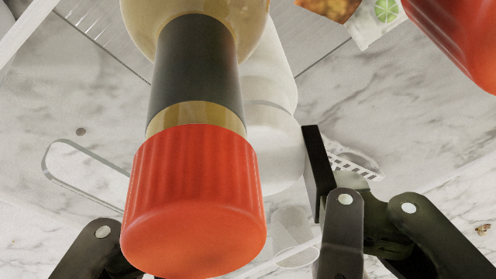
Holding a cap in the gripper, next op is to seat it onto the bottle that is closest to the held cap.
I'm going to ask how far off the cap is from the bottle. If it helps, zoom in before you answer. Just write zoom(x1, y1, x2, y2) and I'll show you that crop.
zoom(160, 40, 350, 230)
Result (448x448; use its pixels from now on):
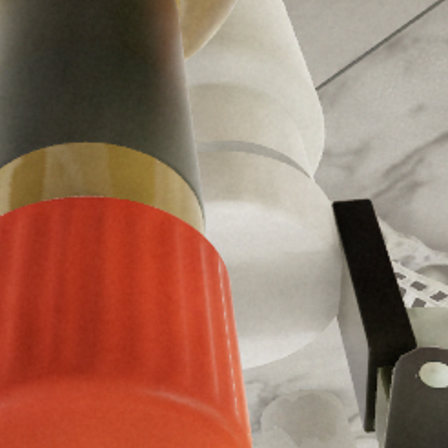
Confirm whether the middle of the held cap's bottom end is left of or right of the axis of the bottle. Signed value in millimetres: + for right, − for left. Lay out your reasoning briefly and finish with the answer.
Leading end at (214, 243), bottle at (216, 225)
Gap along the axis ≈ 3.0 mm
Pushed straight on, it lands at (212, 232)
Its miss has a component of 4.7 px left
Scale that way ≈ 5.19 px/mm
Offset = 4.7 / 5.19 = 0.9 mm
=> -0.9
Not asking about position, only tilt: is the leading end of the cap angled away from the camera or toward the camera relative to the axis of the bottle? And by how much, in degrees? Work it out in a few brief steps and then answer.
If it were straight, the cap would be seen about 45° from end-on
It's seen about 46° from end-on
Its tail end leans 46 - 45 = 1° away from the camera, so its leading end points toward the camera
=> Toward, 1 degree
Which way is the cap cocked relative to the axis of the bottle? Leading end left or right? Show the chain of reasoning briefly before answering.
Leading end at (214, 243)
10 mm back along its center line: (217, 283)
If it were straight, that would be at (220, 282)
The difference has a component of 3.5 px left
At about 5.49 px/mm, that's 3.5 / 5.49 = 0.6 mm
Its tail end leans asin(0.6 / 10) = 3° that way, so its leading end points right
=> Right
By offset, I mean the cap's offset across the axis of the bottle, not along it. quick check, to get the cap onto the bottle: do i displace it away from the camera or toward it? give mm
toward the camera, 1.7 mm
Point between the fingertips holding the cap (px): (215, 244)
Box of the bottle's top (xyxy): [109, 141, 320, 297]
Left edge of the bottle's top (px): (111, 243)
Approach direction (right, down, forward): [-0.11, -0.69, 0.72]
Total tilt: 4 degrees
